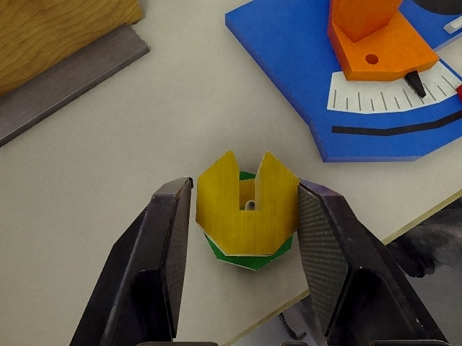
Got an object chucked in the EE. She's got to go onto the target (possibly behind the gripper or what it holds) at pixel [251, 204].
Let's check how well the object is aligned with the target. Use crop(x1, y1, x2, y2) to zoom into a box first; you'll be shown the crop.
crop(170, 110, 310, 250)
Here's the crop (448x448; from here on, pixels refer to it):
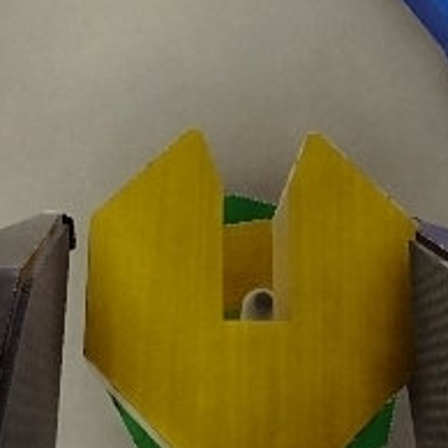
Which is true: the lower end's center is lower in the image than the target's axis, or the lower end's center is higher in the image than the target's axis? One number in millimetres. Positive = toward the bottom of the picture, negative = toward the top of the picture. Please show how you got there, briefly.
Lower end at (243, 310), target at (262, 302)
Gap along the axis ≈ 20.6 mm
Pushed straight on, it lands at (238, 343)
Its miss has a component of 40.7 px toward the bottom of the picture
Scale that way ≈ 6.96 px/mm
Offset = 40.7 / 6.96 = 5.8 mm
Answer: 5.8
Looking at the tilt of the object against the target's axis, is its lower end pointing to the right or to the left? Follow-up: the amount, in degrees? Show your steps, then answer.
Lower end at (243, 310)
10 mm back along its center line: (253, 293)
If it were straight, that would be at (246, 290)
The difference has a component of 6.5 px to the right
At about 9.15 px/mm, that's 6.5 / 9.15 = 0.7 mm
Its tail end leans asin(0.7 / 10) = 4° that way, so its lower end points to the left
Answer: 4° left
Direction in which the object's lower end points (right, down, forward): [-0.06, 0.31, 0.95]
